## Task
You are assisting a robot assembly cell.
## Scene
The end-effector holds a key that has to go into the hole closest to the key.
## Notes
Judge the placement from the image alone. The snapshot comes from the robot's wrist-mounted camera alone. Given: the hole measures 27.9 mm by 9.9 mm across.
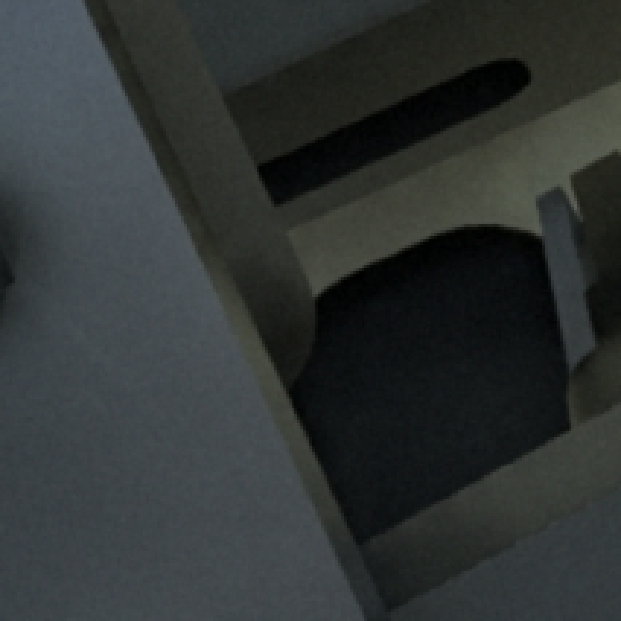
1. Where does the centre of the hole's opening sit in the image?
(362, 144)
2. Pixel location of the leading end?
(397, 259)
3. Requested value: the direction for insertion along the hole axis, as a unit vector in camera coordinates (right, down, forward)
[-0.35, -0.82, 0.45]
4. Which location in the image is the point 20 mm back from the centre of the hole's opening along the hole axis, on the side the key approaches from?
(457, 390)
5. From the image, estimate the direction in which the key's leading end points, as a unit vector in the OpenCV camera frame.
[-0.35, -0.78, 0.52]
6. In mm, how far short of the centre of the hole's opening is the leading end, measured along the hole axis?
7.2 mm
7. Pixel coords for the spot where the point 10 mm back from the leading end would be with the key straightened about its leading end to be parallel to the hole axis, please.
(443, 379)
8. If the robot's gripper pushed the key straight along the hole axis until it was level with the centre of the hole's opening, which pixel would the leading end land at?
(366, 178)
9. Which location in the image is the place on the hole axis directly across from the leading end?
(395, 228)
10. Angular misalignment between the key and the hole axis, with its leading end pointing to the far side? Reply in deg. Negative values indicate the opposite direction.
5
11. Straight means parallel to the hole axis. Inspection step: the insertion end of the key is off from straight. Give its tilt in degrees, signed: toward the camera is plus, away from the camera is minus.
-5°
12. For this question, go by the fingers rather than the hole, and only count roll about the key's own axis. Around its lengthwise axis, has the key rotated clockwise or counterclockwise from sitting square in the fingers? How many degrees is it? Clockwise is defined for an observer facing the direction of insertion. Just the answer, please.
5 deg clockwise
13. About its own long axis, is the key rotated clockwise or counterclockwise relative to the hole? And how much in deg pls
3 deg clockwise
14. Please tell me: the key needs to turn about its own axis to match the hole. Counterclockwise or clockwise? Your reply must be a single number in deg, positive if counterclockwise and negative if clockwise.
3
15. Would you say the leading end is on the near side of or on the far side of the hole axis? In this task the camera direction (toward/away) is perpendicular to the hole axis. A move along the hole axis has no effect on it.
Far side
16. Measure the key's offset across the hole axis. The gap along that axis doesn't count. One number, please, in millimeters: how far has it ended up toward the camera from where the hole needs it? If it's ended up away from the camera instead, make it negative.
-7.6 mm
